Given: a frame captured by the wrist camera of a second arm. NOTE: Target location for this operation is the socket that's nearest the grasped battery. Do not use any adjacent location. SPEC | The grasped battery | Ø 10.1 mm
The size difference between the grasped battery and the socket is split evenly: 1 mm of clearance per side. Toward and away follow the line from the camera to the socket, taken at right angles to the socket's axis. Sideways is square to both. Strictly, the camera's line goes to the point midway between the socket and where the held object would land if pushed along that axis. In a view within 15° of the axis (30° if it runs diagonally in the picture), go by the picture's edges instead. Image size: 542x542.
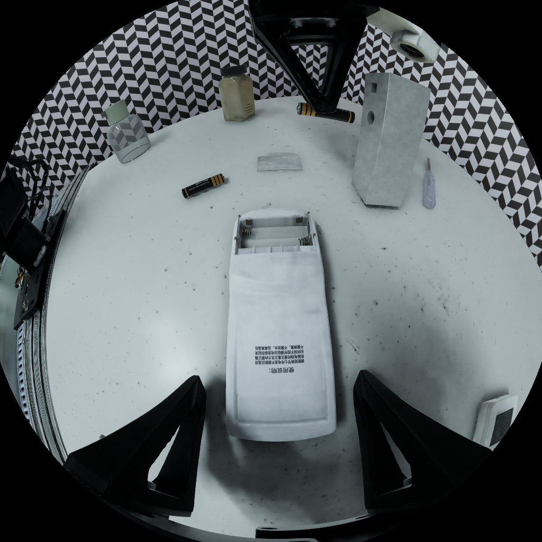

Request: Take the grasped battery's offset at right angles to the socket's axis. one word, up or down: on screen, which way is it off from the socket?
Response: down
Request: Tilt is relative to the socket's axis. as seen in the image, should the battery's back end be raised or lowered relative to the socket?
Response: it should be lowered.
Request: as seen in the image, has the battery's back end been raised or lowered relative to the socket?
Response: it's been raised.
